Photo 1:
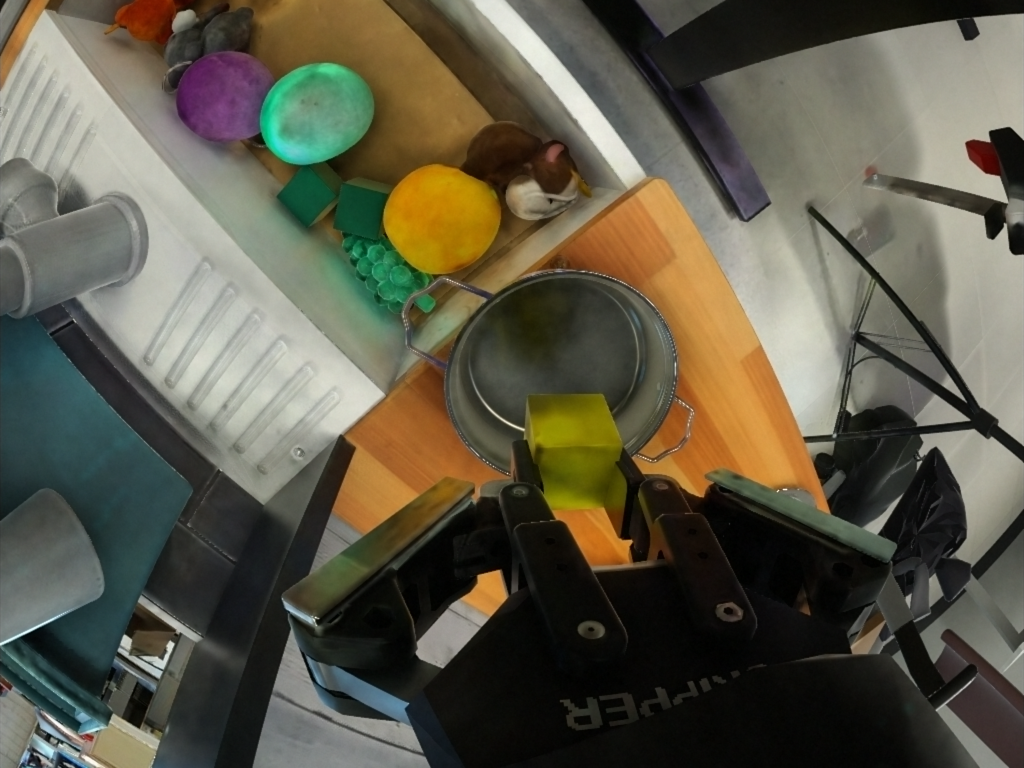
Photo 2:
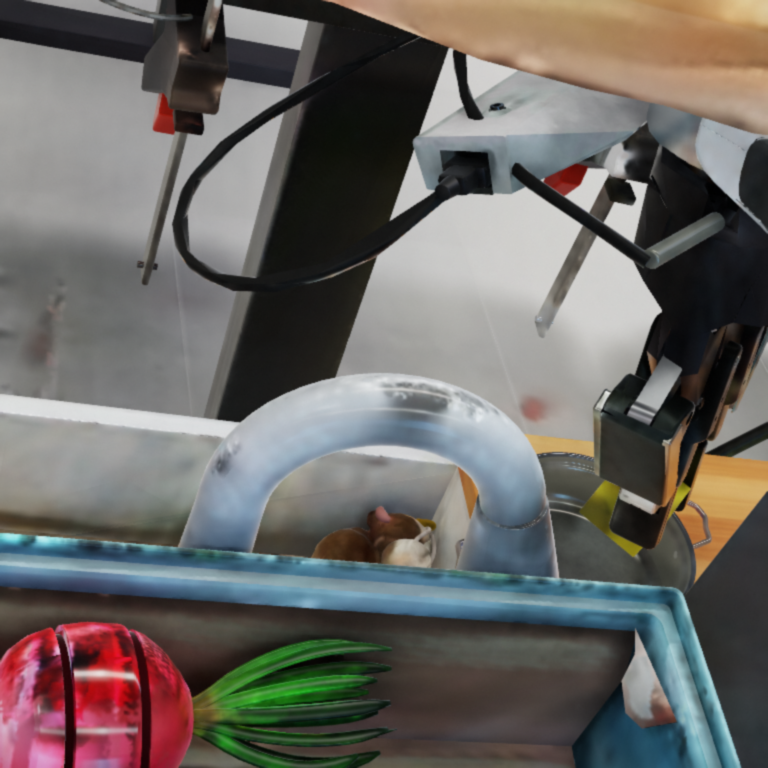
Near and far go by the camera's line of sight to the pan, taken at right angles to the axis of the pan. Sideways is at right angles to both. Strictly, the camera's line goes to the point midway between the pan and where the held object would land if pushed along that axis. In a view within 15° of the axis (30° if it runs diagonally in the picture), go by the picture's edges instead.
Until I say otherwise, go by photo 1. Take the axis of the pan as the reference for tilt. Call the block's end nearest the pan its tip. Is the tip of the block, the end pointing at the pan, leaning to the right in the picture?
Yes
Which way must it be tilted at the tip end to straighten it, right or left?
left
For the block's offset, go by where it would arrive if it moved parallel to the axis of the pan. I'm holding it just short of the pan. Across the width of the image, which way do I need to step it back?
To the right.
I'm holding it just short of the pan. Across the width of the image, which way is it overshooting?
To the left.
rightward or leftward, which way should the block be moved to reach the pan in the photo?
rightward
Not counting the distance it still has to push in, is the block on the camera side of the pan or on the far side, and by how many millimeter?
On the far side, 4.0 mm.
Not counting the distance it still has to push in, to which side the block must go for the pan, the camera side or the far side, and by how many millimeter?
To the camera side, 4.0 mm.
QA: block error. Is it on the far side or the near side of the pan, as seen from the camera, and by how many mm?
Far side, 4.0 mm
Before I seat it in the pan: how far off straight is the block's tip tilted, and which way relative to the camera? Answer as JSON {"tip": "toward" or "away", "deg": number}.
{"tip": "toward", "deg": 7}
